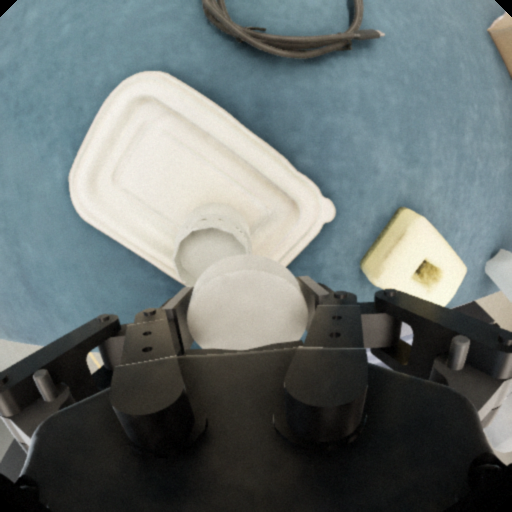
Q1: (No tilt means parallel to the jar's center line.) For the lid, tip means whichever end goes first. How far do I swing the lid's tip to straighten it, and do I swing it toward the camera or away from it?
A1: 2°, toward the camera

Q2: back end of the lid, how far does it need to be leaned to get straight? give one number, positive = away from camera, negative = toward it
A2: +2°

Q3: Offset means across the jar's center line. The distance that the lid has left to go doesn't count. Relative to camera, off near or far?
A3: Far

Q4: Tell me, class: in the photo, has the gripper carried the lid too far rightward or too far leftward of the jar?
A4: It has carried it too far rightward.
